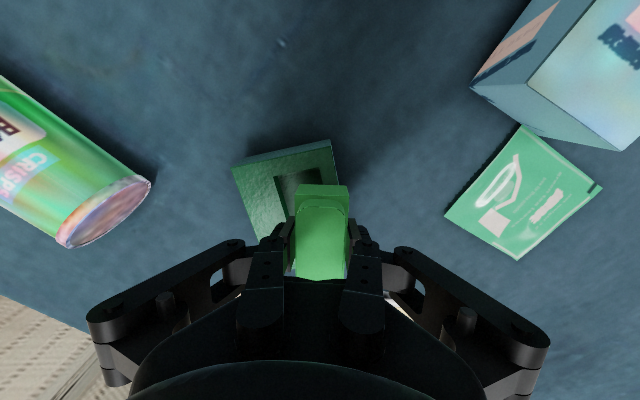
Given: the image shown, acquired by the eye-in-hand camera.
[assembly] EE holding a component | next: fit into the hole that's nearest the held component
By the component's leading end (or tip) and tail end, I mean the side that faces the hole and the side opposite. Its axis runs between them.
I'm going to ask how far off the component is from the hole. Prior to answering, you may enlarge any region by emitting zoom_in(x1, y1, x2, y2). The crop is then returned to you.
zoom_in(240, 130, 410, 300)
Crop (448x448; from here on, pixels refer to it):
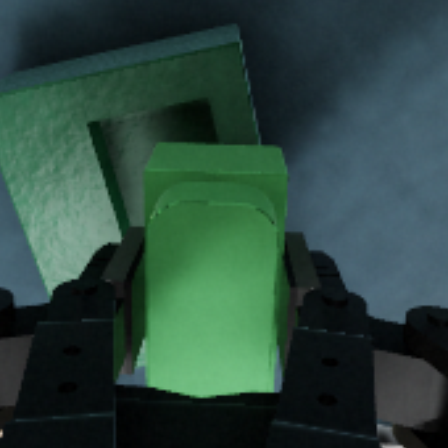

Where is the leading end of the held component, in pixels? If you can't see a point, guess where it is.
[215, 257]

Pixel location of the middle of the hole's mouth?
[175, 216]

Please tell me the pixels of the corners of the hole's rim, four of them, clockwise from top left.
[86, 122], [208, 97], [253, 298], [146, 317]

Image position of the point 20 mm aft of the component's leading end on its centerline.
[212, 294]

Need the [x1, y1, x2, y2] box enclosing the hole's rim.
[86, 97, 253, 317]

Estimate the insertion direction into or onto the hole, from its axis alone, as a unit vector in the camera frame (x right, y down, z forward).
[0.02, -0.39, 0.92]

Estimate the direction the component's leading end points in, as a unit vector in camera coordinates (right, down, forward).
[0.04, -0.33, 0.94]

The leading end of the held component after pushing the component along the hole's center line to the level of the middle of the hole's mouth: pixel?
[216, 225]

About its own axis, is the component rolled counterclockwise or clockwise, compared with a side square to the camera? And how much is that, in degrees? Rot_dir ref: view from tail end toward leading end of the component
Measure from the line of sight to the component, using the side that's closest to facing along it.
2 deg counterclockwise

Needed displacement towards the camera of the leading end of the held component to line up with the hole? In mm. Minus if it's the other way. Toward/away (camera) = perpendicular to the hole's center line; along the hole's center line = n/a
+1.7

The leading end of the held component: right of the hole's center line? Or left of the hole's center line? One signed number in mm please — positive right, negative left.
+12.6

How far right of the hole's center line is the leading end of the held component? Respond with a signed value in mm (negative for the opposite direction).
+12.6

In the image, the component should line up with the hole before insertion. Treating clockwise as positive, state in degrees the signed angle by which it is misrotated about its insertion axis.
+14°

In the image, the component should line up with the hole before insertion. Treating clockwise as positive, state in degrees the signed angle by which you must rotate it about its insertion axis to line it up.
-14°
